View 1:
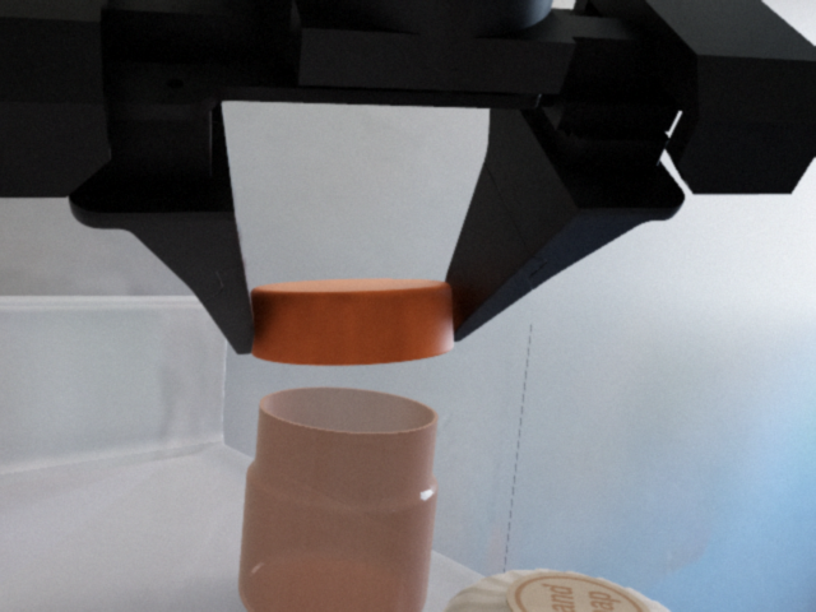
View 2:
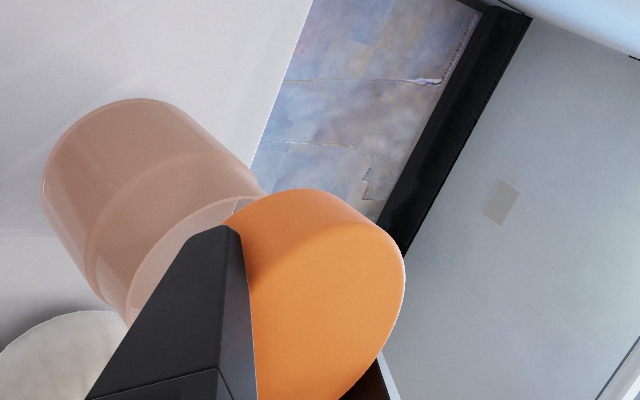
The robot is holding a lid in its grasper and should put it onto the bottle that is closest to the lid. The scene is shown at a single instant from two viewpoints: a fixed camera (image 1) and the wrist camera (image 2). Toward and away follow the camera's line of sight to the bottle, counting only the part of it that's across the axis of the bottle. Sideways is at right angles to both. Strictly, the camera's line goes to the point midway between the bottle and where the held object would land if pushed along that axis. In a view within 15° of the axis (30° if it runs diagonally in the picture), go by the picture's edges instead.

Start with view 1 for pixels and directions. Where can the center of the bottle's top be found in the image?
(349, 407)
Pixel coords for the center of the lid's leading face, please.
(353, 348)
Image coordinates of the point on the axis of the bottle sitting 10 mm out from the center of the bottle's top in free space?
(352, 371)
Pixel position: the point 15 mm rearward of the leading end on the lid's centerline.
(351, 295)
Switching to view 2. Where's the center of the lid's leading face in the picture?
(272, 293)
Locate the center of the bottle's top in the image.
(217, 277)
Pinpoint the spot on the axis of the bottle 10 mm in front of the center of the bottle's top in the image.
(238, 302)
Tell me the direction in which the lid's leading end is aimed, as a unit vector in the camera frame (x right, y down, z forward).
[-0.60, -0.43, 0.67]
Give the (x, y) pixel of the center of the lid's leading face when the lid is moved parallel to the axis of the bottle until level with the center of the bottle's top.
(238, 257)
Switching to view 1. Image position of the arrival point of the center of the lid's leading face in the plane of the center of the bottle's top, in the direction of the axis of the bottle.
(348, 401)
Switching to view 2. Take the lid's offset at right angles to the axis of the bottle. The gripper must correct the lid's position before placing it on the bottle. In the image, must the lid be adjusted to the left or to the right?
To the left
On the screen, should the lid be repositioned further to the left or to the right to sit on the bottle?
It should be repositioned further to the left.
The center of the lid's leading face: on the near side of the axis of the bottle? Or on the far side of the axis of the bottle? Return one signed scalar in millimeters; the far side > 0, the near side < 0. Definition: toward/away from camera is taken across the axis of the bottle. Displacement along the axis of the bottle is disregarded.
-0.2
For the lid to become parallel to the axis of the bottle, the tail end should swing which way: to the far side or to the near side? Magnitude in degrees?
far side, 7°
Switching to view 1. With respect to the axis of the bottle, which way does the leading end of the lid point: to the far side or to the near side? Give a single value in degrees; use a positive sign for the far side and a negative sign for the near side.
-1
